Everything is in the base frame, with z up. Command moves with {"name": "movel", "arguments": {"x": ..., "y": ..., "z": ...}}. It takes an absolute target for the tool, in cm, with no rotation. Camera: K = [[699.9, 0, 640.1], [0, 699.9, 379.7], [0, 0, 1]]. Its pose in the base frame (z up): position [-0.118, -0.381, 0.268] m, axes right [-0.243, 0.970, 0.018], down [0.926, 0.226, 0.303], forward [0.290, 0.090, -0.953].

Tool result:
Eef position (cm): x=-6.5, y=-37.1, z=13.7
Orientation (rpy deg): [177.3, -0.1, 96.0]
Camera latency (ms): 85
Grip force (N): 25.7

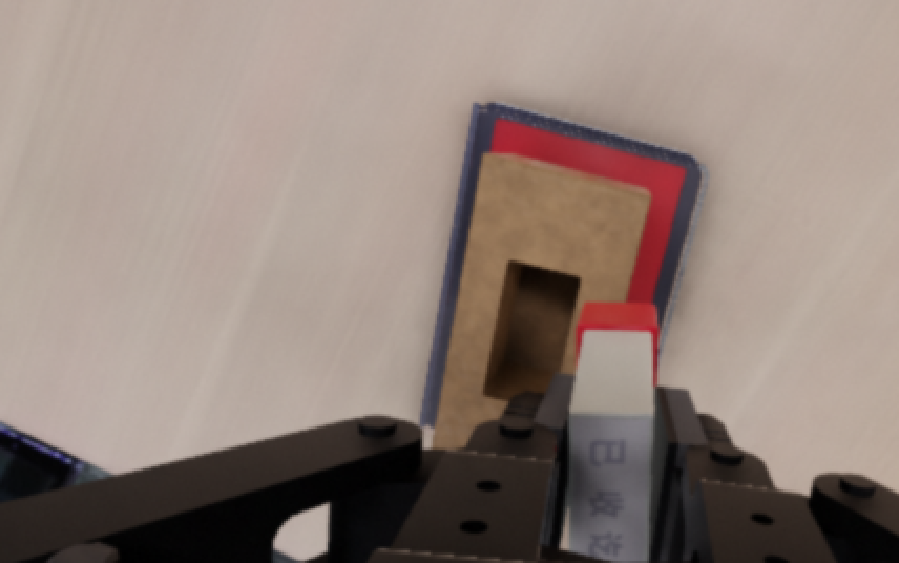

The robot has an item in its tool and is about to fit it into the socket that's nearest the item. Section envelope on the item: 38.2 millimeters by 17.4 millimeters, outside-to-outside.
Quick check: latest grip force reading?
25.7 N
